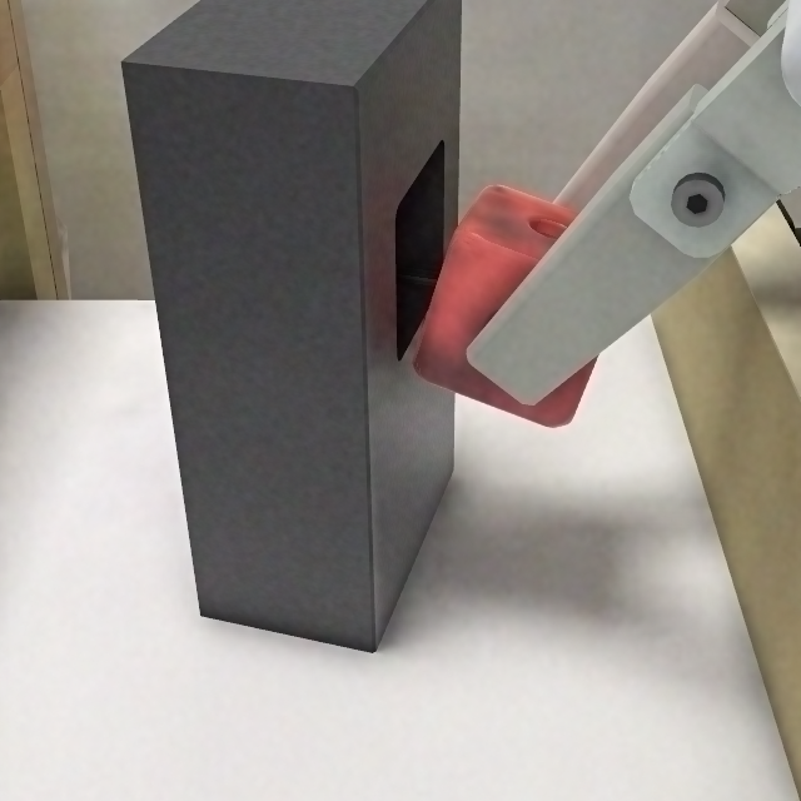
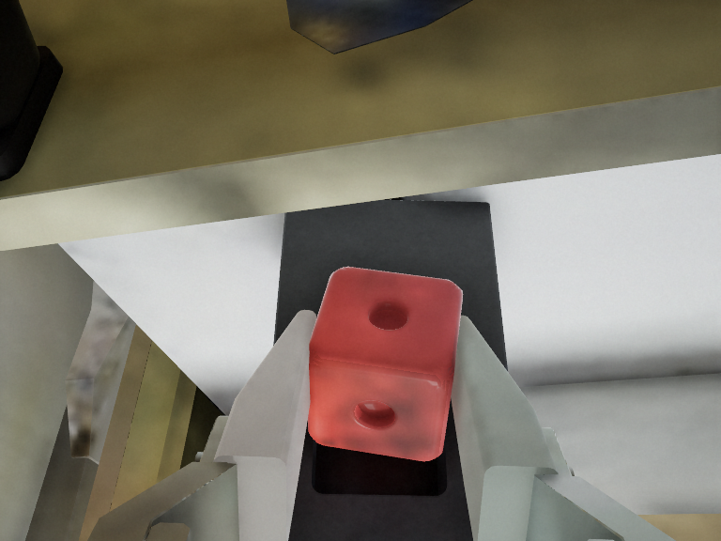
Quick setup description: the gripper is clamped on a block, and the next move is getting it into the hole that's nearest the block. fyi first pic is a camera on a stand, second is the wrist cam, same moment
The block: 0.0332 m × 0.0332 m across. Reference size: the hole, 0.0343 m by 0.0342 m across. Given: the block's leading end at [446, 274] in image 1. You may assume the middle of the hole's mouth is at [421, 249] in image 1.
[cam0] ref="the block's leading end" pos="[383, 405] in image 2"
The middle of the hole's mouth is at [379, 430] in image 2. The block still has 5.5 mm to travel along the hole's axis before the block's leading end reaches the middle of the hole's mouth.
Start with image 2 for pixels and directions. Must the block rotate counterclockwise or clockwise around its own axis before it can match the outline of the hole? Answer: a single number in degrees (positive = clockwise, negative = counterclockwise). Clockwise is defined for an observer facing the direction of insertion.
-10

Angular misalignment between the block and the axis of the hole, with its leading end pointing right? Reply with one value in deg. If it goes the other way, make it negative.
1

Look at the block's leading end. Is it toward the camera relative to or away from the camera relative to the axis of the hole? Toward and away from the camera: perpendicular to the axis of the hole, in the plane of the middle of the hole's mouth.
Away

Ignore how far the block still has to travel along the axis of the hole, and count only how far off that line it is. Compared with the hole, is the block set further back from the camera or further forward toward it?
Further back

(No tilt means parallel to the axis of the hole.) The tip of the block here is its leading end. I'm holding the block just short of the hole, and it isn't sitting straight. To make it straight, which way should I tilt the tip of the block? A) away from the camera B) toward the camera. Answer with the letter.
A

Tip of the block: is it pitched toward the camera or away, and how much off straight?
Toward, 14°

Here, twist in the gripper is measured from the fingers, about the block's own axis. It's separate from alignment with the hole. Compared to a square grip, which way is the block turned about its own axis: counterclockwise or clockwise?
Clockwise

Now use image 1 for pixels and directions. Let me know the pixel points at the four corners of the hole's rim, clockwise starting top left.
[444, 134], [443, 282], [397, 367], [394, 210]

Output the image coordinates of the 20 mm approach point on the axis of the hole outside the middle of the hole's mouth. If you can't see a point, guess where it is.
[519, 263]

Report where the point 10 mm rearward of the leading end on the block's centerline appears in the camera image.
[494, 292]

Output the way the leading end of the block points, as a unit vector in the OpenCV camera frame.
[-0.93, -0.35, 0.09]

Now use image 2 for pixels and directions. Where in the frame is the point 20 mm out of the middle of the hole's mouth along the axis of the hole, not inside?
[382, 397]

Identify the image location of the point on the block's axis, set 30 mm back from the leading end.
[387, 323]

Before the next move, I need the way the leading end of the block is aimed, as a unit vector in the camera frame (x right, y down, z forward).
[-0.02, 0.75, 0.66]

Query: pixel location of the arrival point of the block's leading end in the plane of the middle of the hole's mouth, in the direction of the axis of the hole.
[382, 414]

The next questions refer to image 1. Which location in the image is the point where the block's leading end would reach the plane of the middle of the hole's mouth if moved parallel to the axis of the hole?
[420, 271]
